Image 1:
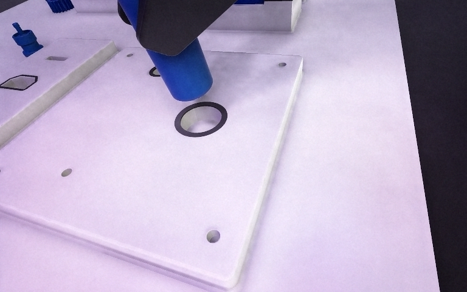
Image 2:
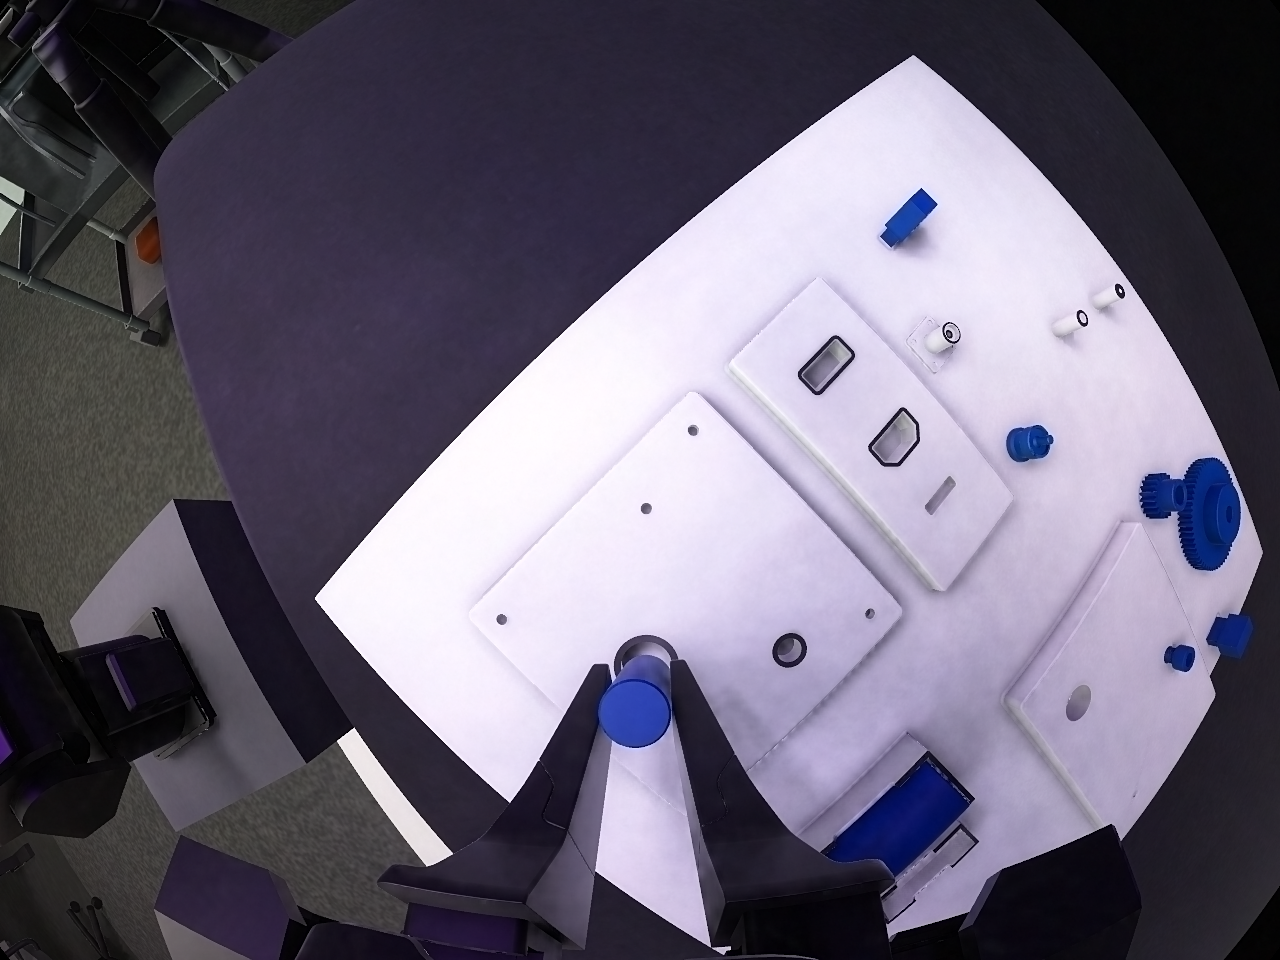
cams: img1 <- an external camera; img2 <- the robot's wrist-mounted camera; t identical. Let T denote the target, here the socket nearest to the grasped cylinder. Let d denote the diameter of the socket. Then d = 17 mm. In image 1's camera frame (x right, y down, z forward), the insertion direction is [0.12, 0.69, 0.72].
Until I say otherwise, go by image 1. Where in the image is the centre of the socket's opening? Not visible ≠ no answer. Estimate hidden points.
x=200, y=118
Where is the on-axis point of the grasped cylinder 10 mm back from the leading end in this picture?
x=181, y=64
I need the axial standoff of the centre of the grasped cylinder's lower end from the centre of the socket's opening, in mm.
15.5
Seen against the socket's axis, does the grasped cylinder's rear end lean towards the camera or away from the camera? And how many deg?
6° towards
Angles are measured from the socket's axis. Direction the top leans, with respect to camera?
Toward the camera.
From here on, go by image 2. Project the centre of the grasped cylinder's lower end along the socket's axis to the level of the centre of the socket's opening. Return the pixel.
x=645, y=666
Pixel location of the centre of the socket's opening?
x=646, y=666
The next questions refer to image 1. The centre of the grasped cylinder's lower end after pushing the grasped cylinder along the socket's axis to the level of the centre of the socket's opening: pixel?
x=200, y=118
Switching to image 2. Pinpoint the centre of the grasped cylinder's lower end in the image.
x=646, y=680
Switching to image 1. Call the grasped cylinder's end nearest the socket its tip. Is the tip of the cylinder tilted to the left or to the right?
The tip is tilted to the right.
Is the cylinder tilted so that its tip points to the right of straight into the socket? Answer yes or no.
yes
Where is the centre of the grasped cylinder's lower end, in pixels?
x=192, y=86
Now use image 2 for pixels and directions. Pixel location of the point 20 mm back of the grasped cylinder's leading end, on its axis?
x=642, y=691
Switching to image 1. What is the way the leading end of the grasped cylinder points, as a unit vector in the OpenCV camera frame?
[0.23, 0.57, 0.79]
